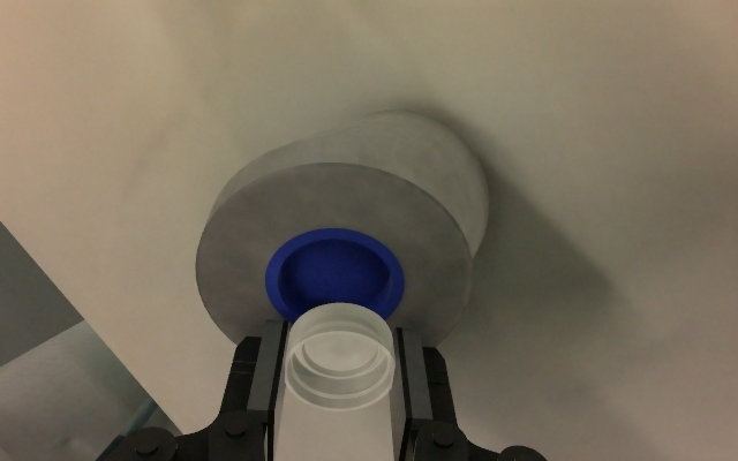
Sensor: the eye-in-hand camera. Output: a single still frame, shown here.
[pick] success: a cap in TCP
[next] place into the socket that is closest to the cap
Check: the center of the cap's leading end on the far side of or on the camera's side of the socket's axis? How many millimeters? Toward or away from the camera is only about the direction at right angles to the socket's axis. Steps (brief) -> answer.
Leading end at [340, 341], socket at [334, 285]
Gap along the axis ≈ 2.0 mm
Pushed straight in, it lands at [340, 336]
Its miss has a component of 51.2 px away from the camera
Scale that way ≈ 2.54 px/mm
Offset = 51.2 / 2.54 = 20.2 mm
Final answer: far side, 20.2 mm

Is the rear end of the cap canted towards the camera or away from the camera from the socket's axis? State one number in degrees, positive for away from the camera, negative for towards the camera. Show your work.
If it were straight, the cap would be seen about 45° from end-on
It's seen about 44° from end-on
Its rear end leans 45 - 44 = 1° towards the camera, so its leading end points away from the camera
Final answer: -1

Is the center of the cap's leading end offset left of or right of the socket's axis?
right

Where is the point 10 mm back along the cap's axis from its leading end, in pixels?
[340, 365]

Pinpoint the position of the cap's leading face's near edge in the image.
[342, 301]

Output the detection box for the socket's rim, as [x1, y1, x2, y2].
[277, 238, 391, 327]

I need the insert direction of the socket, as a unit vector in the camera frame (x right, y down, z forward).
[0.00, -0.57, 0.82]

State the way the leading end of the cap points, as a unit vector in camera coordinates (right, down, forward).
[-0.02, -0.55, 0.83]

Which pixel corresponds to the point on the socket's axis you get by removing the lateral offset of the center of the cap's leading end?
[334, 289]
